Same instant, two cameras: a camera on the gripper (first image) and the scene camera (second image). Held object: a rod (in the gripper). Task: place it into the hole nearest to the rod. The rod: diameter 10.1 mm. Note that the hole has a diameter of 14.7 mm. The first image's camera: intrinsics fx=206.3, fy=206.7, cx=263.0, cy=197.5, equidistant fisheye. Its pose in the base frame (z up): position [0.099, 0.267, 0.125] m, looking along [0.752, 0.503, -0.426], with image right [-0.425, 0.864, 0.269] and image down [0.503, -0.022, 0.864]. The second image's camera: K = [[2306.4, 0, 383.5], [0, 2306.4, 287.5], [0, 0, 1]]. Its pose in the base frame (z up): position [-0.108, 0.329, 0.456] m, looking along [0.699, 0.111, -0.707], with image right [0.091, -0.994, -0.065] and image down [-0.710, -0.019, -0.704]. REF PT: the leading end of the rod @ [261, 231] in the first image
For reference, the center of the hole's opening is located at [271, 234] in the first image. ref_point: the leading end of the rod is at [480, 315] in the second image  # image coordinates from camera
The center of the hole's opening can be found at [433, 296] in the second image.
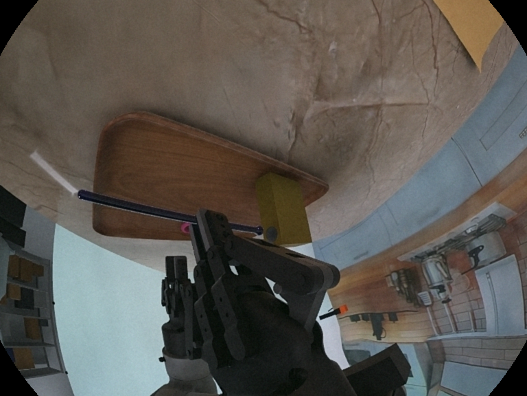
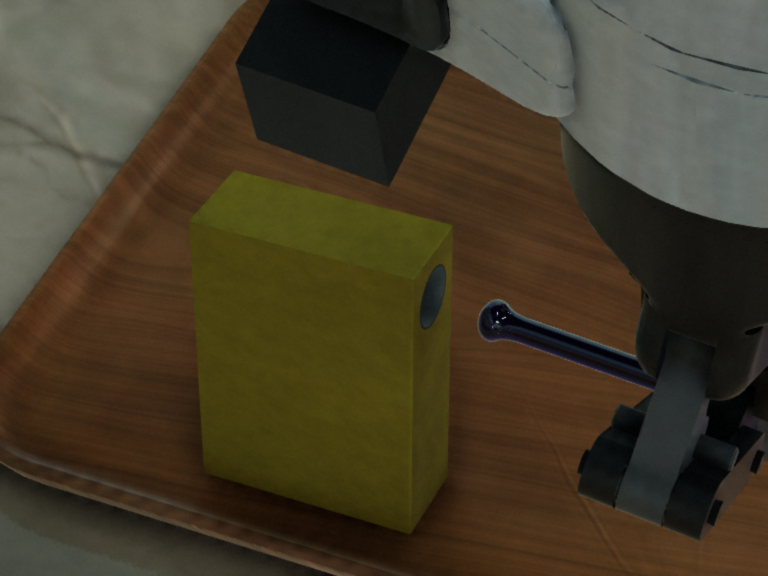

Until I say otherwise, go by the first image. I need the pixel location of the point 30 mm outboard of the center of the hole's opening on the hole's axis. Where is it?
[249, 233]
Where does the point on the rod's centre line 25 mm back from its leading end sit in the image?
[242, 228]
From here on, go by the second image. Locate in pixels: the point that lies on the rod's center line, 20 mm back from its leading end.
[558, 342]
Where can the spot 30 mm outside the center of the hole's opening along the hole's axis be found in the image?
[552, 328]
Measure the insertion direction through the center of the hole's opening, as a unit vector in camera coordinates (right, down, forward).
[-0.91, -0.24, 0.33]
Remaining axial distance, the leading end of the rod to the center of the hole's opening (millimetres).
11.0 mm
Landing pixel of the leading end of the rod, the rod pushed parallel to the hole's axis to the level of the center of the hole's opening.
[437, 303]
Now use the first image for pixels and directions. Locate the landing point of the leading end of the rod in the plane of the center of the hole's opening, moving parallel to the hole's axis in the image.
[269, 231]
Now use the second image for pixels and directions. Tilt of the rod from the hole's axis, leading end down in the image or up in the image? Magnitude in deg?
4° up
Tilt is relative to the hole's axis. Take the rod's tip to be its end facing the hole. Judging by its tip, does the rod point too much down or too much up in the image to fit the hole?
up
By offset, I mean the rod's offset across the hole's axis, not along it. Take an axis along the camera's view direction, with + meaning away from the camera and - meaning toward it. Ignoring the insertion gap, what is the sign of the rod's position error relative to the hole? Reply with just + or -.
+
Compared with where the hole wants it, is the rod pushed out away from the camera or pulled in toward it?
Pushed out
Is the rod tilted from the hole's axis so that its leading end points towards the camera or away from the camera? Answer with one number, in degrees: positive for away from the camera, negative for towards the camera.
-1
